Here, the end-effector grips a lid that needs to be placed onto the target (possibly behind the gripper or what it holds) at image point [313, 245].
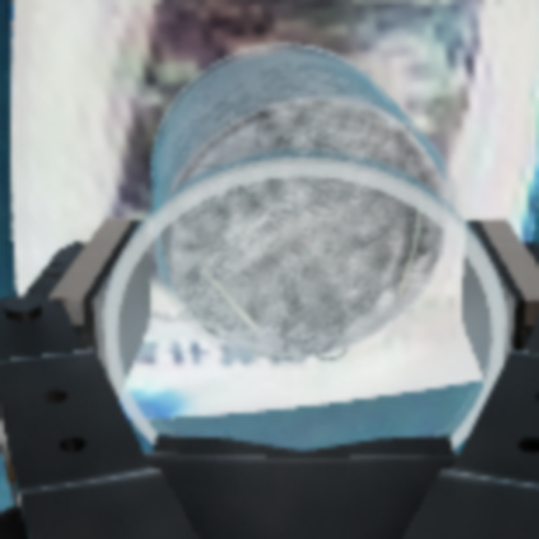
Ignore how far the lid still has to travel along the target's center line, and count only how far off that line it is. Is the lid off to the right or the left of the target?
It's off to the left.

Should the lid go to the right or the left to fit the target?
It should go to the right.

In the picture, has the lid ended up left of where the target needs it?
Yes

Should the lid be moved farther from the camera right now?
Yes

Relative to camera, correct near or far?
Far

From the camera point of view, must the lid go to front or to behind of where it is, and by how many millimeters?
To behind, 2 mm

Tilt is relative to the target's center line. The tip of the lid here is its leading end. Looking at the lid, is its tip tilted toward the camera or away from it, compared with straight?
away

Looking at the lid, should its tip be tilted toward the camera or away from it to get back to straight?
toward

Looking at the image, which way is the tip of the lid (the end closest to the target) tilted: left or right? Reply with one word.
right

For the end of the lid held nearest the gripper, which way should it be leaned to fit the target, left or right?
right

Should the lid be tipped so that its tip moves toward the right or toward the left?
Its tip should move toward the left.
